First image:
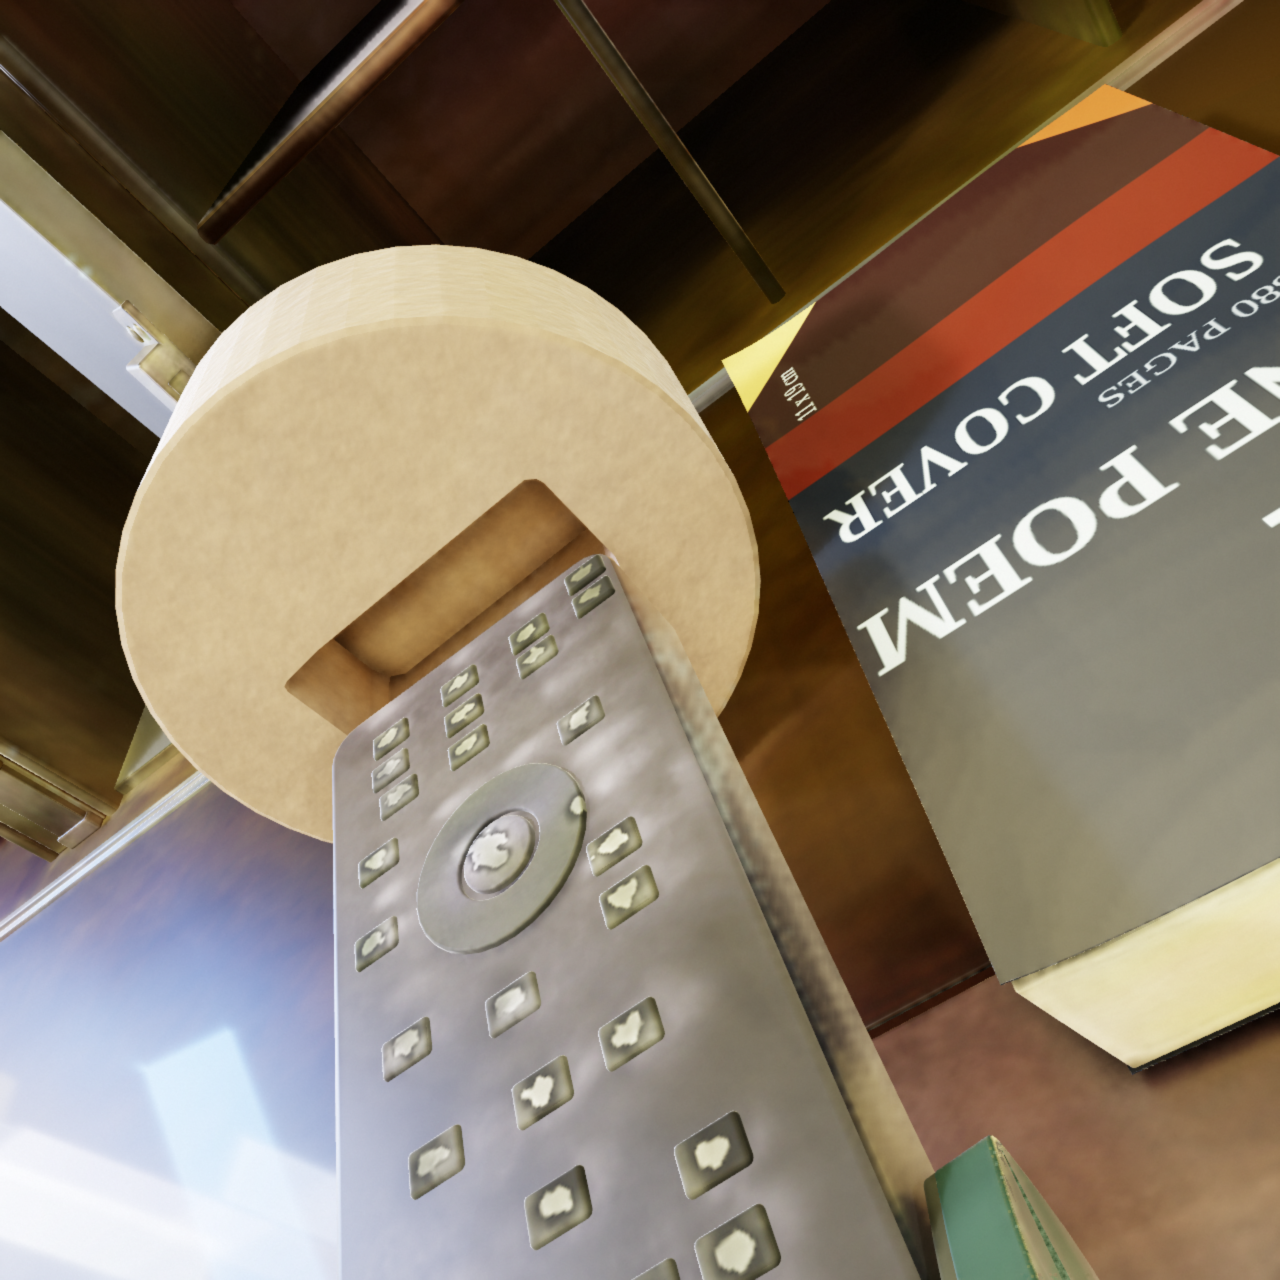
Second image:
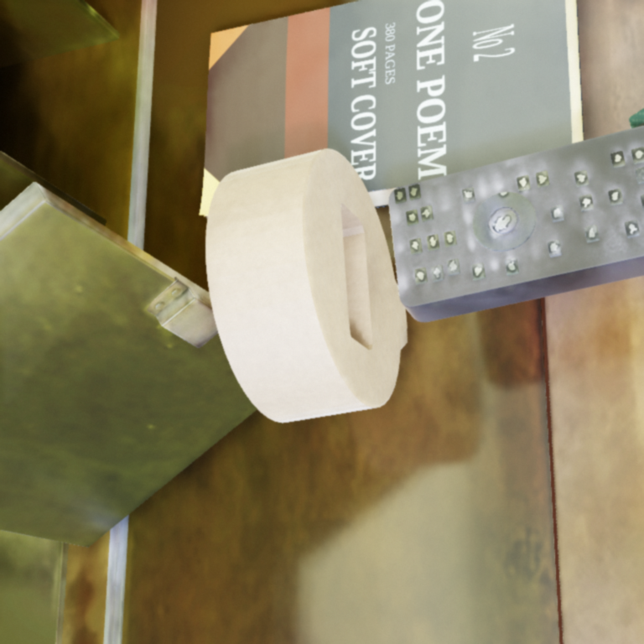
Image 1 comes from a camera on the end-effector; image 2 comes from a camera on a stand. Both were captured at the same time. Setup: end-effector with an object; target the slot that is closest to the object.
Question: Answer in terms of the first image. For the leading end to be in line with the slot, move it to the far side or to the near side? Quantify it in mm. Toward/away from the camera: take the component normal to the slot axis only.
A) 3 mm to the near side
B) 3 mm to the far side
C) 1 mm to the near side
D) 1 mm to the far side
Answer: D
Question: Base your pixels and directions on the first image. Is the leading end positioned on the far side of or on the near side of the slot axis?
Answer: near side
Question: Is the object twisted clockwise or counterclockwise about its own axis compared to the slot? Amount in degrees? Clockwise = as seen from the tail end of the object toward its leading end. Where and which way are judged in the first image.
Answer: 3° clockwise
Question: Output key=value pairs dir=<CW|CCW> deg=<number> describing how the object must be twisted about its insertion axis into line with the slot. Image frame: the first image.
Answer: dir=CCW deg=3
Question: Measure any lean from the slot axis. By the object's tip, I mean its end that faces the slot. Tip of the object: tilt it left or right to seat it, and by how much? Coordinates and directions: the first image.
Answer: Right by 3°
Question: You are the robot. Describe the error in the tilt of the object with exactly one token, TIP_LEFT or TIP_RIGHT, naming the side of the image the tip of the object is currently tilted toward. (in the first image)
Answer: TIP_LEFT
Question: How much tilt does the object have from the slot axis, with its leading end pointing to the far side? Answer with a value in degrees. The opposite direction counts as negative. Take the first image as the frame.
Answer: 0
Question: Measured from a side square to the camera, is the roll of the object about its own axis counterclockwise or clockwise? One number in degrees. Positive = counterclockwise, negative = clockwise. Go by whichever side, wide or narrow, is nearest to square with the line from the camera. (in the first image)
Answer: 28
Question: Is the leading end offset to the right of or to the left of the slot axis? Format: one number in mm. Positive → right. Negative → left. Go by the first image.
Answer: 7
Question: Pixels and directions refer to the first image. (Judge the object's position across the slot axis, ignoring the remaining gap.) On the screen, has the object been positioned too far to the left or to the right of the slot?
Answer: It has been positioned too far to the right.
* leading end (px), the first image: (504, 683)
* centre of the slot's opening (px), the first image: (456, 630)
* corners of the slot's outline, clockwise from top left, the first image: (277, 683), (533, 472), (634, 576), (389, 766)
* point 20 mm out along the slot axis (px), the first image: (460, 694)
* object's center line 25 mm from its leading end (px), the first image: (526, 778)
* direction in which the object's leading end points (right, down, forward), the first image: [-0.23, -0.55, 0.80]
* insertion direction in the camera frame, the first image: [-0.18, -0.55, 0.82]
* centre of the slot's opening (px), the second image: (357, 277)
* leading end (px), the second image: (400, 258)
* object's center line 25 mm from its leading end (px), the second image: (455, 245)
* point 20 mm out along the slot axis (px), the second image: (399, 268)
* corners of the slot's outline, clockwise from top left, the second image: (340, 201), (363, 224), (373, 353), (349, 336)
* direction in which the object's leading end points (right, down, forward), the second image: [-0.93, 0.21, 0.30]
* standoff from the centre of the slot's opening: 20 mm
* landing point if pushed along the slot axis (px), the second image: (359, 266)
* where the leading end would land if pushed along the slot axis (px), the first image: (496, 621)
